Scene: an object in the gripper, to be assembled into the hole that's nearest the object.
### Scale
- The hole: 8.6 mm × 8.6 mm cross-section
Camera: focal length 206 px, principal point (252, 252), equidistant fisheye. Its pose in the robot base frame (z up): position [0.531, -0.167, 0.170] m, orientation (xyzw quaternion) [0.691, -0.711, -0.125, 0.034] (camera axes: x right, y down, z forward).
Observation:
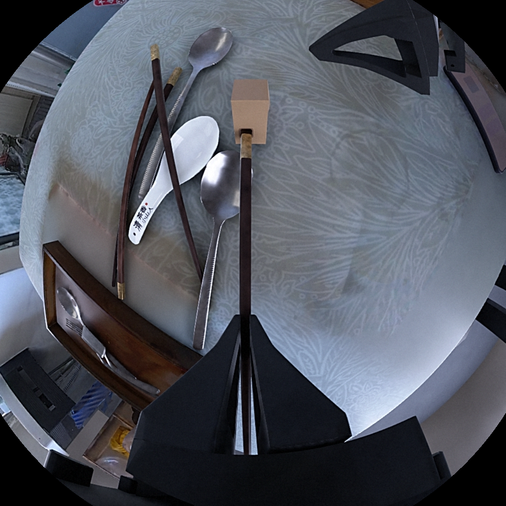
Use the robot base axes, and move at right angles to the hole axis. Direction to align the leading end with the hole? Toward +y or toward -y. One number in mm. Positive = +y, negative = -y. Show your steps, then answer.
Move to the right ≈ -0.2 mm, along [-0.08, -0.98, -0.17]
Move away from the viewer ≈ -0.3 mm, along [-0.43, 0.19, -0.88]
y: -0.2 × -0.98 + -0.3 × 0.19 = 0.1 mm
=> 0.1
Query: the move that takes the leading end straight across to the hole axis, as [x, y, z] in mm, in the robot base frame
[0.1, 0.1, 0.3]
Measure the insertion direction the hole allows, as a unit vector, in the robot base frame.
[0.90, 0.00, -0.44]
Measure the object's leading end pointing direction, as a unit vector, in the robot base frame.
[0.93, 0.01, -0.38]
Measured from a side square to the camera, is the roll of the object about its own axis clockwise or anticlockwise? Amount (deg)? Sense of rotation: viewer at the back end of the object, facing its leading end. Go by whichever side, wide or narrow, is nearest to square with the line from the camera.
Can't tell exactly from this view: somewhere between 27° clockwise and 8° anticlockwise. A closer look or another angle would help.
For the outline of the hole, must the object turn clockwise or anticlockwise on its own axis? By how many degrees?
Can't tell exactly from this view: somewhere between 8° clockwise and 26° anticlockwise. I'd look again from closer, or from another side.
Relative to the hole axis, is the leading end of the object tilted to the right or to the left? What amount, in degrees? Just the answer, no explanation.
Left, 1°
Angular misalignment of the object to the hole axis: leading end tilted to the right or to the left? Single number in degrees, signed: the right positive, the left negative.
-1
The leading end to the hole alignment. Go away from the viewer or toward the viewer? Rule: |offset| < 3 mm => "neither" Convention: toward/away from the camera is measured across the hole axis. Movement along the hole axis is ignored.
neither
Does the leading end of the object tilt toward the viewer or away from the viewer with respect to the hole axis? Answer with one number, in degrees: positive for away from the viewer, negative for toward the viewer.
-3
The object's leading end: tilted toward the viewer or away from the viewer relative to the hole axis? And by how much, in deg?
Toward, 3°
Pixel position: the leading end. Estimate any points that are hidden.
(246, 136)
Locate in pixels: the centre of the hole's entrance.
(246, 133)
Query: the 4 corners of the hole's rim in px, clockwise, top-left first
(239, 128), (252, 128), (252, 137), (240, 137)
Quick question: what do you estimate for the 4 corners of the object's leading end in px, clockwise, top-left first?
(241, 132), (252, 133), (250, 139), (240, 138)
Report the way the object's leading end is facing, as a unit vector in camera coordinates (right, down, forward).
[0.00, -0.99, 0.16]
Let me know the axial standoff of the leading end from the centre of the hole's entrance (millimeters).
2.7 mm
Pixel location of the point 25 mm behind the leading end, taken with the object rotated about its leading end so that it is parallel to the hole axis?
(244, 163)
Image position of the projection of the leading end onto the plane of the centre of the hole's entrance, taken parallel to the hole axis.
(246, 133)
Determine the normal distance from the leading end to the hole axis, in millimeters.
0.3 mm
